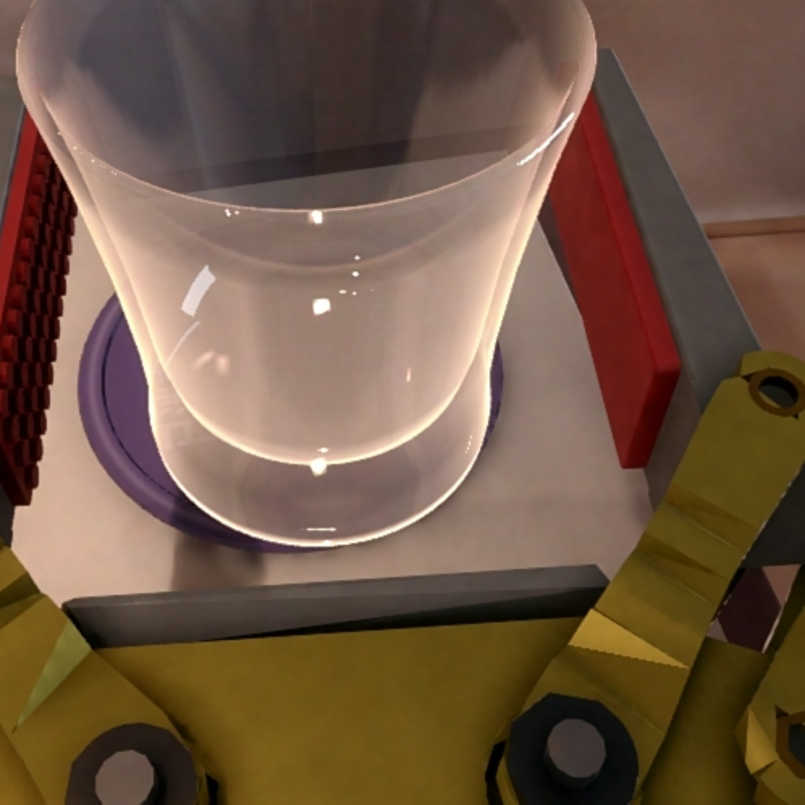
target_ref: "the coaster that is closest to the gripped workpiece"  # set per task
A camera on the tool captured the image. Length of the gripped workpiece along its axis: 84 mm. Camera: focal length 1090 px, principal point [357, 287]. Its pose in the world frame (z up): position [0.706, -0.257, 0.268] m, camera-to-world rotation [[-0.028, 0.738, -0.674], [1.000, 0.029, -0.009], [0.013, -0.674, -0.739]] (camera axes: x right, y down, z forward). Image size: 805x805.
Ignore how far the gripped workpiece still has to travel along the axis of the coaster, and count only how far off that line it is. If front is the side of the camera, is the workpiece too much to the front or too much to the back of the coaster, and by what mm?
Too much to the front, 22 mm.
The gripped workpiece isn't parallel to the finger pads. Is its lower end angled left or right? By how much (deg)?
left, 1°
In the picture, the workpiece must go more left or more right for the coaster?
More left
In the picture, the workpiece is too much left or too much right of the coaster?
Too much right
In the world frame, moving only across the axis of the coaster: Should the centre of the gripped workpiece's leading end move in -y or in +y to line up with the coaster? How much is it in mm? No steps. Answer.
-y, 7 mm
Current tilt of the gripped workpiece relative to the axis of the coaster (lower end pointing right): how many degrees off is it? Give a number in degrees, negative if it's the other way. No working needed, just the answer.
0
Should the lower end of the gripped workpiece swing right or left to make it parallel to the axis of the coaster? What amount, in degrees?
0°
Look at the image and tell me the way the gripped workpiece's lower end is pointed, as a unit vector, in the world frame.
[0.00, 0.01, -1.00]
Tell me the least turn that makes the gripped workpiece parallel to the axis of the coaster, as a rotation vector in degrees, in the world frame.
[0, 0, 0]
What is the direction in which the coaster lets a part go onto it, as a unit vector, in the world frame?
[0.00, 0.00, -1.00]
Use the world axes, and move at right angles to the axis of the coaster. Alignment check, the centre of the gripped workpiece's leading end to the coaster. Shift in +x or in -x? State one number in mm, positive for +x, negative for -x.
-21
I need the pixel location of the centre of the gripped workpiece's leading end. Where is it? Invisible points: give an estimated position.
[320, 401]
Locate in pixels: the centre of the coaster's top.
[291, 361]
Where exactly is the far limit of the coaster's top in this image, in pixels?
[288, 214]
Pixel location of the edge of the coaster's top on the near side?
[297, 552]
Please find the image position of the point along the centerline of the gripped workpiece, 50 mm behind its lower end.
[314, 208]
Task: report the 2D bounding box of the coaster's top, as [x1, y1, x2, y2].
[76, 216, 500, 552]
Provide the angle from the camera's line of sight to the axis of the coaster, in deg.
39°
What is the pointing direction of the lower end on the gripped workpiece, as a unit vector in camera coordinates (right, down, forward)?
[-0.01, 0.67, 0.74]
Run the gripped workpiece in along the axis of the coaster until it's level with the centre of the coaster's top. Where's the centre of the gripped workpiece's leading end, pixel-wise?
[321, 445]
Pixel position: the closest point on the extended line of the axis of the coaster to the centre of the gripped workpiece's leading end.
[289, 316]
